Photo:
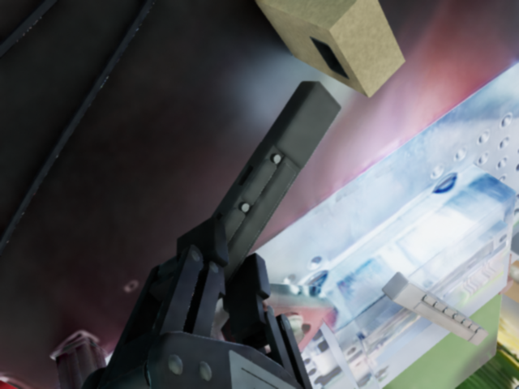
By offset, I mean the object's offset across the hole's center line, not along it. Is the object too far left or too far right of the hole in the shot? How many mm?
Right, 8.1 mm
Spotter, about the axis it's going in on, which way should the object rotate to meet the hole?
Clockwise
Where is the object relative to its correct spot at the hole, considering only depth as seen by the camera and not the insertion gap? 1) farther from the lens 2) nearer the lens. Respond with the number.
1
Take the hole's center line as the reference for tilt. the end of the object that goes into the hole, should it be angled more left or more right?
right
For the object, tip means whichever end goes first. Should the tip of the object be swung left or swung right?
It should be swung right.
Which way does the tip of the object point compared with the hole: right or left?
Left
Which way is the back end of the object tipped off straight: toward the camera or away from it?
The back end is tipped toward the camera.
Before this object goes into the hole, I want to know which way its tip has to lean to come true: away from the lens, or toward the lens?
Toward the lens
